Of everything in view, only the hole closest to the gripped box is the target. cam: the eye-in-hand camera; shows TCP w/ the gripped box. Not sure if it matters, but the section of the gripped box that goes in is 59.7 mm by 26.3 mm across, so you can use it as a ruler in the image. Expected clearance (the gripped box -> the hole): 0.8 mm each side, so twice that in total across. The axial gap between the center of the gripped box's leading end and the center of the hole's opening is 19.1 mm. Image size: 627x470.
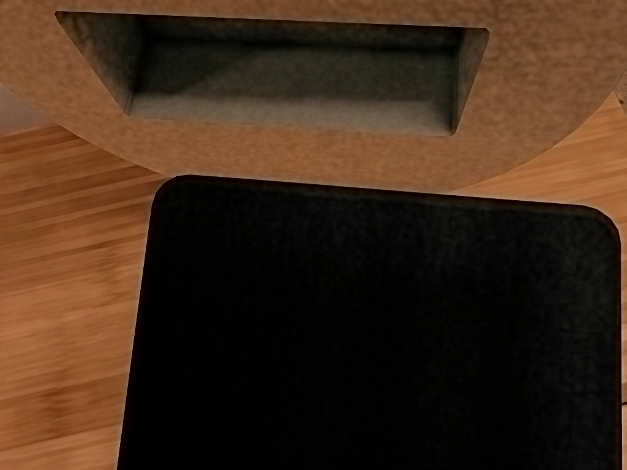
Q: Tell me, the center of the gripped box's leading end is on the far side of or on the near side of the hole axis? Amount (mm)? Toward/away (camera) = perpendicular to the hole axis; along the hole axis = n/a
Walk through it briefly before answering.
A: Leading end at [373, 205], hole at [276, 81]
Gap along the axis ≈ 19.1 mm
Pushed straight in, it lands at [381, 97]
Its miss has a component of 4.1 px to the far side
Scale that way ≈ 3.63 px/mm
Offset = 4.1 / 3.63 = 1.1 mm
=> far side, 1.1 mm
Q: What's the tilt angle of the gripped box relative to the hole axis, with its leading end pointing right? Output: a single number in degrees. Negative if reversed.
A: -2
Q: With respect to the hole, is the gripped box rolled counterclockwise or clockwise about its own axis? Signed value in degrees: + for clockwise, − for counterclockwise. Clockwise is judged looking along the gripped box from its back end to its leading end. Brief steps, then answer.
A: Across its leading end, its midline runs from [190, 192] to [566, 218]
Matched to the hole, that would run from [191, 193] to [568, 217]
So it's rolled about 1° clockwise
=> 1
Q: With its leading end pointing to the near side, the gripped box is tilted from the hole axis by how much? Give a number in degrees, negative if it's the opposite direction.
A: 10
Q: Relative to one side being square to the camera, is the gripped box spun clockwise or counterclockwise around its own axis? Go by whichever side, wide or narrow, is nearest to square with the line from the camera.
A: clockwise
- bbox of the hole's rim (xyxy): [50, 10, 493, 137]
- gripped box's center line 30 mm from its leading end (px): [359, 410]
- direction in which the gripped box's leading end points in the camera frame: [0.08, -0.98, 0.16]
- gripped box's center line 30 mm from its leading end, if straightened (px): [357, 413]
